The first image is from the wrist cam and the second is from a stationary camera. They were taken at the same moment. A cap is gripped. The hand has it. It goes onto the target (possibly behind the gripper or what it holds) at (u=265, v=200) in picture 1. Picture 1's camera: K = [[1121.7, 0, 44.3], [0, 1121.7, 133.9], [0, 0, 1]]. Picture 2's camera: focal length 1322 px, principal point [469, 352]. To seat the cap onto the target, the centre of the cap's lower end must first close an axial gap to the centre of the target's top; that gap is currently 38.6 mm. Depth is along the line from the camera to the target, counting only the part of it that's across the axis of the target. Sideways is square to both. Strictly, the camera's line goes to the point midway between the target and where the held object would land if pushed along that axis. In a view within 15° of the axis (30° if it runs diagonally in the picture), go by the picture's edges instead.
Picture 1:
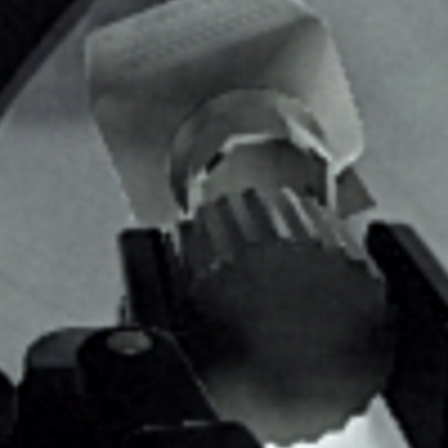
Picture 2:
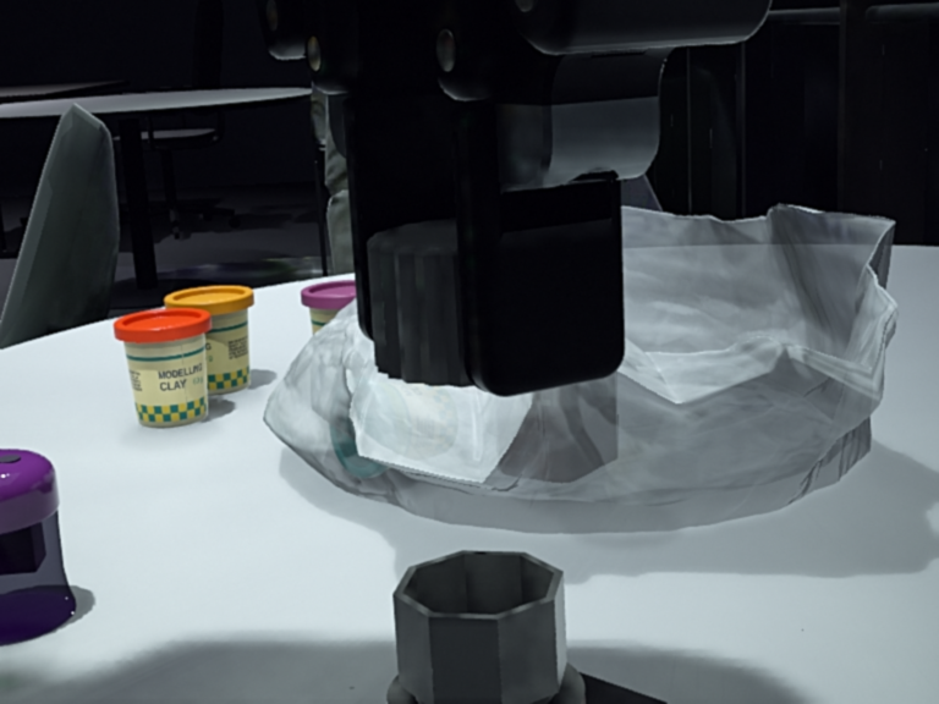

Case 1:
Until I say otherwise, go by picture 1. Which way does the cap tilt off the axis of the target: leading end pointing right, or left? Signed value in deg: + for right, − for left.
-1
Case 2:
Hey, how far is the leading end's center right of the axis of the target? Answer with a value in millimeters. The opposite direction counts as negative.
-7
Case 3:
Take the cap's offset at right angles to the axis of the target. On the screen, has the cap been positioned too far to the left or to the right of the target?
It has been positioned too far to the left.
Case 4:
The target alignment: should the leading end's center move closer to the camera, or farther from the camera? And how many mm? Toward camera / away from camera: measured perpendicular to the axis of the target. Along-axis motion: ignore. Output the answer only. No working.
4 mm farther
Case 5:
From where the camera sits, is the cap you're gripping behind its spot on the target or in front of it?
In front
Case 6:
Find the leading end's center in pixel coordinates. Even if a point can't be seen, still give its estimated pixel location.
[257, 288]
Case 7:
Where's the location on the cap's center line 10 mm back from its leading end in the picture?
[270, 318]
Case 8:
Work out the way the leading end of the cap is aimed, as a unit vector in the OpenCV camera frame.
[-0.01, -0.30, 0.95]
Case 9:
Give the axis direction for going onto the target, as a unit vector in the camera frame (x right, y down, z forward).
[0.01, -0.30, 0.95]
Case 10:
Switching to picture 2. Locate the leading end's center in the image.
[487, 358]
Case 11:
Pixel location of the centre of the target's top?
[479, 582]
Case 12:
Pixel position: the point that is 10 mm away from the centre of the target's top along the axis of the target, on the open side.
[476, 523]
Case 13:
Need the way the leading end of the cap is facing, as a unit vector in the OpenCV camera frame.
[0.06, 0.97, 0.23]
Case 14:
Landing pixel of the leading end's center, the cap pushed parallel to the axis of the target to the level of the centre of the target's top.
[500, 601]
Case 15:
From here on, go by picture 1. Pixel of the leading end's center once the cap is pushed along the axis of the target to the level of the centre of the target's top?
[220, 196]
